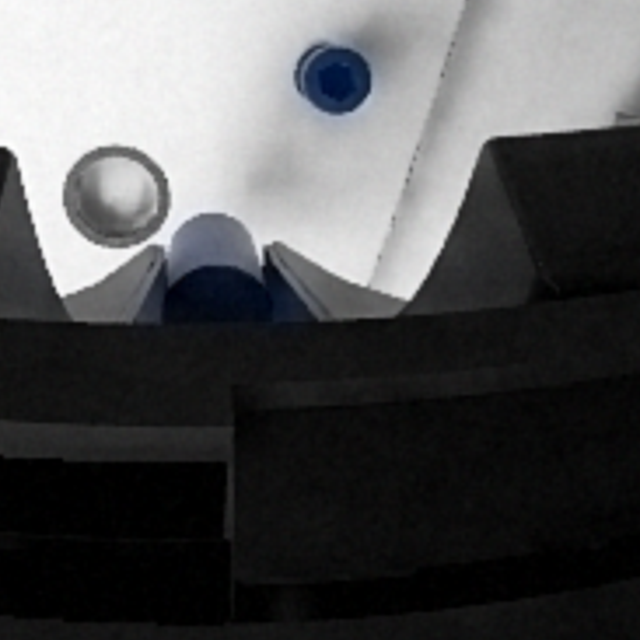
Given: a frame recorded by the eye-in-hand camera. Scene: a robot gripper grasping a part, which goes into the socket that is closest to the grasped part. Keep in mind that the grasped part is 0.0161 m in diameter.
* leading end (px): (212, 253)
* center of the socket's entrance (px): (116, 197)
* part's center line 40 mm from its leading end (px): (215, 303)
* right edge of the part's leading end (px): (255, 252)
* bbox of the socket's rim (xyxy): [74, 156, 158, 237]
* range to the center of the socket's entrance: 21.4 cm
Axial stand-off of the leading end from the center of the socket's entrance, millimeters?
Hard to tell from nearly end-on: about 0 to 21 mm. A look from the side would help.
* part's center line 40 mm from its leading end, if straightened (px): (216, 312)
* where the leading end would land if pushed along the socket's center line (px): (210, 234)
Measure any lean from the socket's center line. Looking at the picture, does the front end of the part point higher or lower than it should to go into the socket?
lower
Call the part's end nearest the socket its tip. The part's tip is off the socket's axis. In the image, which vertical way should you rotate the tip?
Up
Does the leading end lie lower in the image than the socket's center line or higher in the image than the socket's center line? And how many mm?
lower, 7.7 mm
